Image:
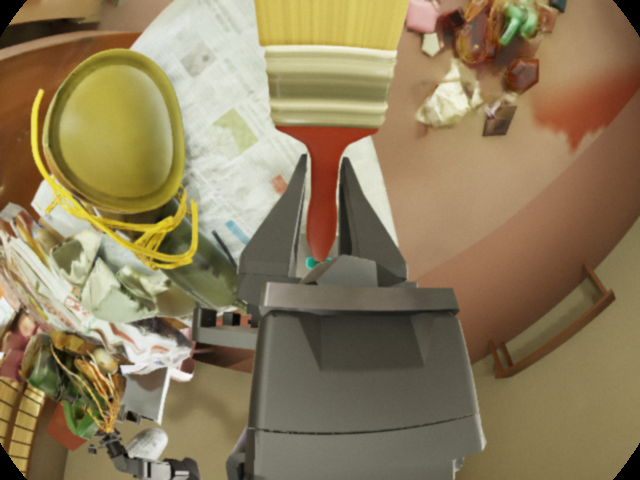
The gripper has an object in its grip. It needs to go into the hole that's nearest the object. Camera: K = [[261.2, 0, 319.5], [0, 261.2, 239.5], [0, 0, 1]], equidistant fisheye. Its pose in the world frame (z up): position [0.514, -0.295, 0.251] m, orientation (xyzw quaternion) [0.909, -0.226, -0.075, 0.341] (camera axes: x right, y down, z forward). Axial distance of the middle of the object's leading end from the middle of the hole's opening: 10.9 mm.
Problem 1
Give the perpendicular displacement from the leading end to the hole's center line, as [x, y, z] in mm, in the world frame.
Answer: [1.6, -0.3, -1.9]
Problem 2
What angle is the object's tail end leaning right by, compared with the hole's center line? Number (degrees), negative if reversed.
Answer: -5
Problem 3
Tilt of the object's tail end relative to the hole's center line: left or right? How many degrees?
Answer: 5° left
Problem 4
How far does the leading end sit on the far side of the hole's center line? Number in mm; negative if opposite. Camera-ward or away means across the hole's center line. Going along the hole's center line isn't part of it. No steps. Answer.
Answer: -2.2
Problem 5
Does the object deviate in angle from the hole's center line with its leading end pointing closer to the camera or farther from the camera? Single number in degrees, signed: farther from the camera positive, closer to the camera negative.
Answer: -1
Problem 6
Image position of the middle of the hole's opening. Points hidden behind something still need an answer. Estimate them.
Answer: [319, 263]
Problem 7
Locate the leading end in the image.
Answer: [319, 260]
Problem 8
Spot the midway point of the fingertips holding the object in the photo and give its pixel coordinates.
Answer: [324, 161]
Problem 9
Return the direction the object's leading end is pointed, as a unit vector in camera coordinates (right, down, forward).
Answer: [-0.03, 0.55, 0.84]
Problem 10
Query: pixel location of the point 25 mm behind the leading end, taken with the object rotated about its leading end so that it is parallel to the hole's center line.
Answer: [323, 246]
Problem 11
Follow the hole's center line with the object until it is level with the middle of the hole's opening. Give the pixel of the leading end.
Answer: [318, 265]
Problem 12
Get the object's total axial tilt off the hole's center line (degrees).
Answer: 5
